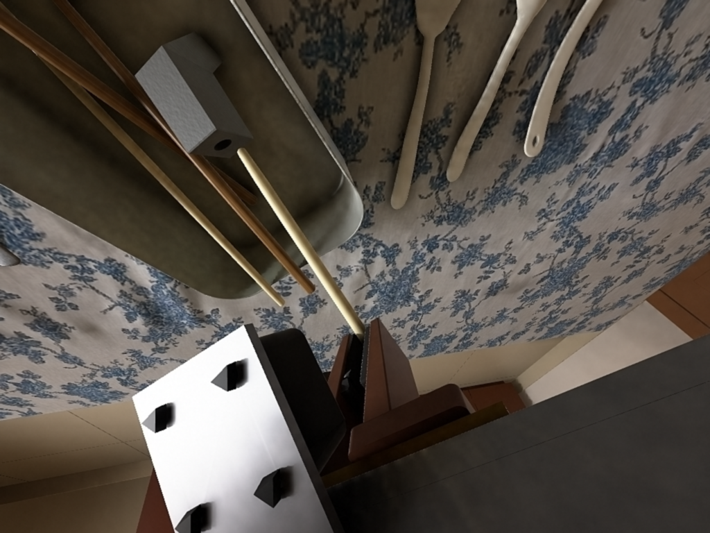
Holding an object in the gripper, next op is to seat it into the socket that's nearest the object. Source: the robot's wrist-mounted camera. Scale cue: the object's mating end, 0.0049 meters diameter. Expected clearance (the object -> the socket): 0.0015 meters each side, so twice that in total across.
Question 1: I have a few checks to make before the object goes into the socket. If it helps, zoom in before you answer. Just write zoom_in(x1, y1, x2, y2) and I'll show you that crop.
zoom_in(190, 130, 290, 230)
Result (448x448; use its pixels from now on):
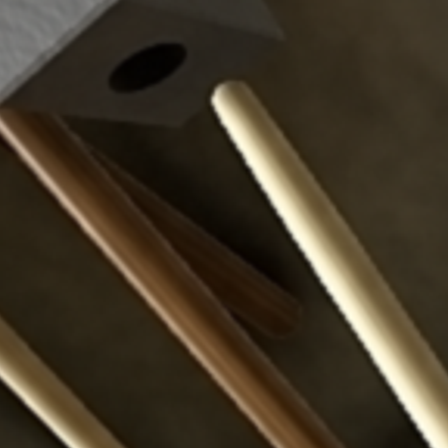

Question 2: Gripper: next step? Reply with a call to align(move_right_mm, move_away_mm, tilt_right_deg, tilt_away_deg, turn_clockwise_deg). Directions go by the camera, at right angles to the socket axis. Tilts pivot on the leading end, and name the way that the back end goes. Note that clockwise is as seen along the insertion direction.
align(-5.1, -0.1, -1, 7, 0)
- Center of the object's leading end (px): (226,90)
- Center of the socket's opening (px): (147,68)
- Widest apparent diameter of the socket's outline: 86 px
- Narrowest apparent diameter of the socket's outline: 37 px
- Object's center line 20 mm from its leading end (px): (345,268)
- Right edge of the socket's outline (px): (185,47)
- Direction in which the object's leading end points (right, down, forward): [-0.55, -0.83, -0.07]
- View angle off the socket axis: 68°
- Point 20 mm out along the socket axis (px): (271,256)
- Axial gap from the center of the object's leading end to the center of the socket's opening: 4.9 mm
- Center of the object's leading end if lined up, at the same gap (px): (178,115)
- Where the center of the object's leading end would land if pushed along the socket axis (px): (196,43)
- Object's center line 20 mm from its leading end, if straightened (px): (346,275)
